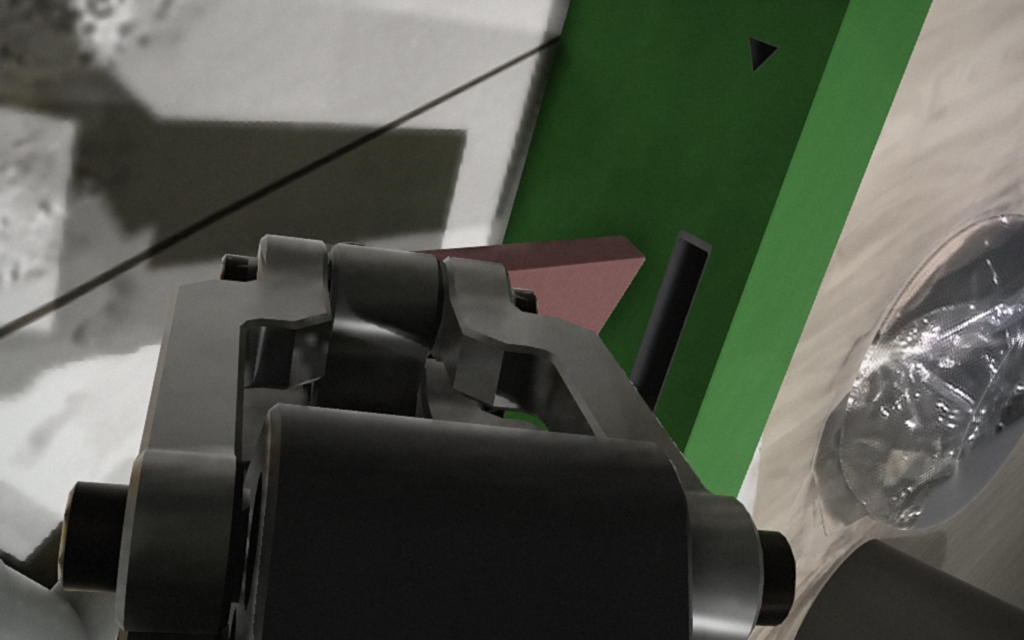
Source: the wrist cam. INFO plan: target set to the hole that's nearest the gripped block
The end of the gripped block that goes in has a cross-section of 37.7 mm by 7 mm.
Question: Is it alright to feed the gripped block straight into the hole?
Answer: Not yet. Turn the gripped block 15 deg counterclockwise, as seen from its tail end. Shift the gripped block 5.7 mm down in the image and 4.9 mm closer to the camera. Then push it straight in.
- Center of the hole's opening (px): [664, 330]
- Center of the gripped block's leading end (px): [592, 315]
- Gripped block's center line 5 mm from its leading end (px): [576, 318]
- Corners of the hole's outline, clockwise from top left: [678, 236], [708, 252], [650, 419], [622, 402]
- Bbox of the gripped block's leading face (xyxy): [540, 233, 649, 392]
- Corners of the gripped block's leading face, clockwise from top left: [625, 233], [649, 256], [561, 392], [540, 369]
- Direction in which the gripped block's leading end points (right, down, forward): [0.66, -0.12, 0.74]
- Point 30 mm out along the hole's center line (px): [571, 350]
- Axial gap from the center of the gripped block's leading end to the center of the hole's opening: 15.8 mm
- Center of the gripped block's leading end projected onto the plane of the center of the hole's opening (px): [639, 306]
